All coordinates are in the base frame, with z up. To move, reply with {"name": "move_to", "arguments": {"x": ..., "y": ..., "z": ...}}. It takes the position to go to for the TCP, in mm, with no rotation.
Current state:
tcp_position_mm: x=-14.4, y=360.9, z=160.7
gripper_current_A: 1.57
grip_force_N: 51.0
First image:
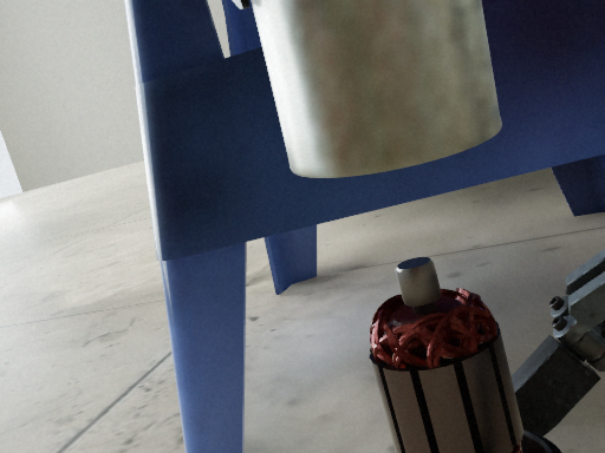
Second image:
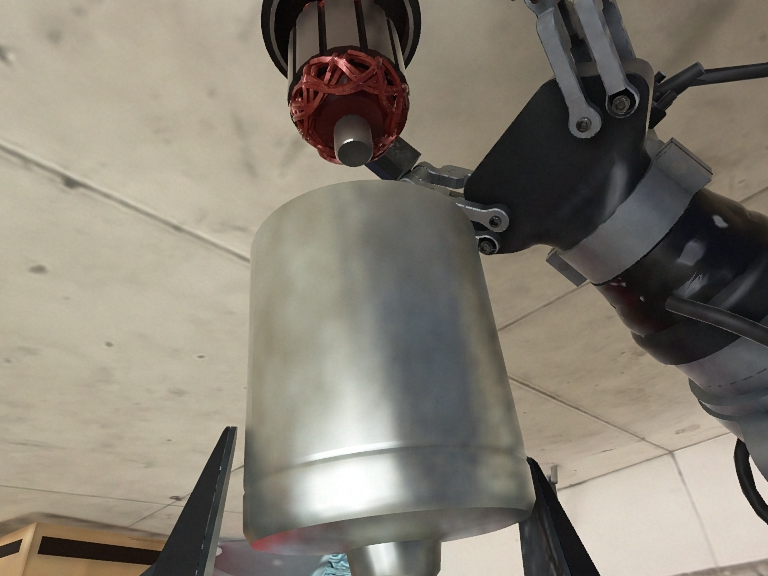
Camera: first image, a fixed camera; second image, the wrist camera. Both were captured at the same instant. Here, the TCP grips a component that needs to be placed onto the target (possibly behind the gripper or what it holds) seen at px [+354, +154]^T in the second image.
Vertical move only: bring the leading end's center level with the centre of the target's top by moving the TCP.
{"name": "move_to", "arguments": {"x": -14.4, "y": 360.9, "z": 125.0}}
